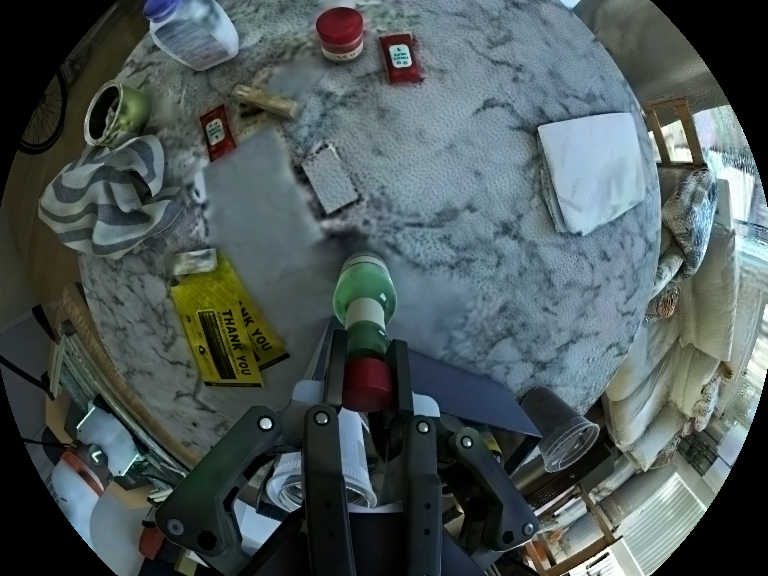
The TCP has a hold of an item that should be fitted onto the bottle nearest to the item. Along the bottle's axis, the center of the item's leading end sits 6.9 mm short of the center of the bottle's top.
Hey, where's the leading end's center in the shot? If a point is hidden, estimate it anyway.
(364, 373)
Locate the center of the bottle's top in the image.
(365, 364)
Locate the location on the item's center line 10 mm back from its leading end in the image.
(364, 391)
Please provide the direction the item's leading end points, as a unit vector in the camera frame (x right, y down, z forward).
[-0.05, -0.60, 0.80]
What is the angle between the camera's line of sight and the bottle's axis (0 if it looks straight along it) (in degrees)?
34°
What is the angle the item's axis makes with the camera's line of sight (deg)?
55°
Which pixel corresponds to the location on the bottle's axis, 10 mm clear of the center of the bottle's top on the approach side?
(365, 376)
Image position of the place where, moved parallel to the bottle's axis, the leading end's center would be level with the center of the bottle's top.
(364, 364)
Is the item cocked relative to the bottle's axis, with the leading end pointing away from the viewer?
no
